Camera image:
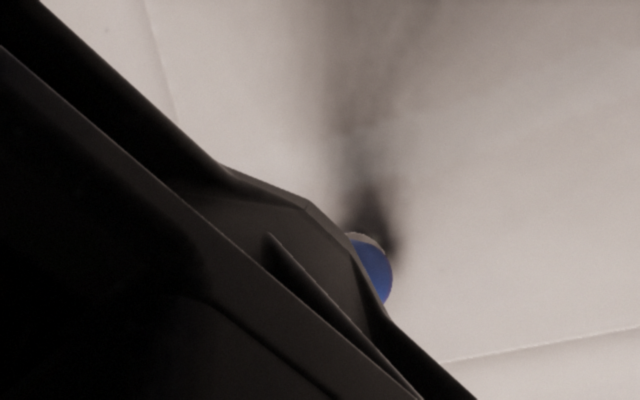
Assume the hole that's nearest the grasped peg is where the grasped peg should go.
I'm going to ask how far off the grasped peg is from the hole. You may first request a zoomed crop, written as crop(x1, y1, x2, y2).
crop(280, 170, 470, 360)
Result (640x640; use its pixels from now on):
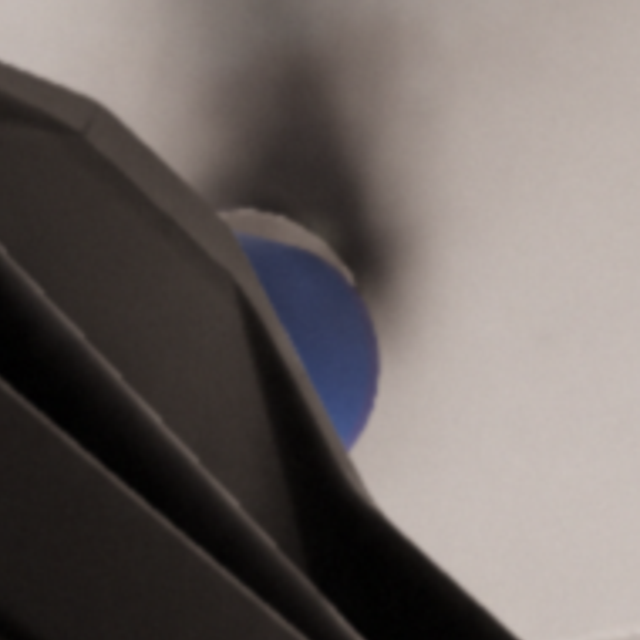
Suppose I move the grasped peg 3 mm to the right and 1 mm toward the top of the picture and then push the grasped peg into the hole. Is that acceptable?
Not yet. That move goes the wrong way. Tilt the grasped peg's rear end 11.8° to the right and 14.6° toward the bottom of the picture, pivoting on its leading end. Shift the grasped peg 3 mm to the left and 1 mm toward the top of the picture. Then push it straight in.
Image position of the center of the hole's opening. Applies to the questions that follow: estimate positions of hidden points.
x=243, y=336
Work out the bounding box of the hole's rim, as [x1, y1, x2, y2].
[120, 211, 368, 461]
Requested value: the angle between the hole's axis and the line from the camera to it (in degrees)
18.2°
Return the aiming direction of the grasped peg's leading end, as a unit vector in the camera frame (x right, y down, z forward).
[0.46, 0.16, 0.87]
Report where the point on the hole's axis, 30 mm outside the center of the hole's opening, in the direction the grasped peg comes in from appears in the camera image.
x=109, y=452
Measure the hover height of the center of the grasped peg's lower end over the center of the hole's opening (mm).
5 mm
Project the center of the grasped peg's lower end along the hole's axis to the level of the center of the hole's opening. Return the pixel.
x=284, y=349
